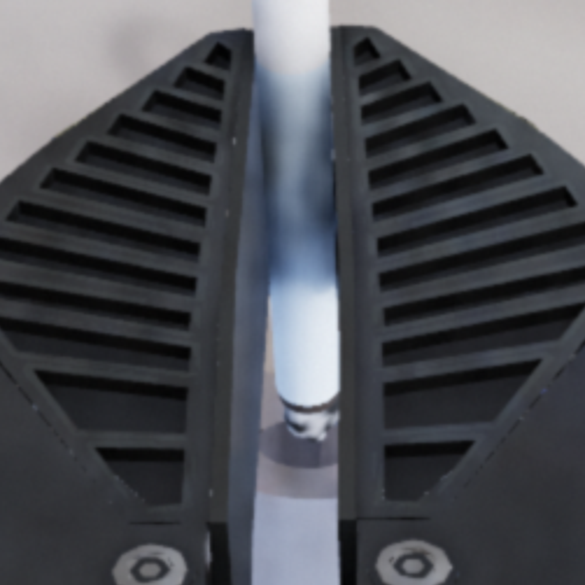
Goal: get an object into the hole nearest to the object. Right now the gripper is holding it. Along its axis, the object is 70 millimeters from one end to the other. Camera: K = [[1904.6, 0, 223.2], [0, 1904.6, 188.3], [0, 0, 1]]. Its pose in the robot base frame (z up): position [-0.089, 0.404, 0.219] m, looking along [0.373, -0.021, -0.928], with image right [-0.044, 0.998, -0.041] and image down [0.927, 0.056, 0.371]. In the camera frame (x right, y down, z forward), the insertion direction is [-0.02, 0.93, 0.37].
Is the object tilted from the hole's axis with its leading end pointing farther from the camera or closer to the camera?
Farther
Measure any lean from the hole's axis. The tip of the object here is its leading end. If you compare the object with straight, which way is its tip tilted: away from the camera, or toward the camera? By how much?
Away from the camera, 18 degrees
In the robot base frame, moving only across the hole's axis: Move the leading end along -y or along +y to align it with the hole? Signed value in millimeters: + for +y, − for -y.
0
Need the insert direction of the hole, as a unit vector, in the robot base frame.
[1.00, 0.03, 0.00]
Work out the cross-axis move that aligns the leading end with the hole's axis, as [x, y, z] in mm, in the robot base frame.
[0.0, -0.4, -2.0]
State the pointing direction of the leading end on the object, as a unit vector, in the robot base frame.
[0.95, 0.09, -0.31]
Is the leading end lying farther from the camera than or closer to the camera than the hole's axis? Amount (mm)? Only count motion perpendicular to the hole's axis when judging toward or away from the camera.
Closer, 2 mm
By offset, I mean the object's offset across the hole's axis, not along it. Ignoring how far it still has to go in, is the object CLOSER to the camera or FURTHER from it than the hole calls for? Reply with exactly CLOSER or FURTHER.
CLOSER
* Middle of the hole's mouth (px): (306, 442)
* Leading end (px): (310, 431)
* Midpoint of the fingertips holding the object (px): (298, 163)
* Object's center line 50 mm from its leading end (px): (292, 41)
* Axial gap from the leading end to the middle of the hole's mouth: 2 mm
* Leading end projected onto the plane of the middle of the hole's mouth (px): (309, 451)
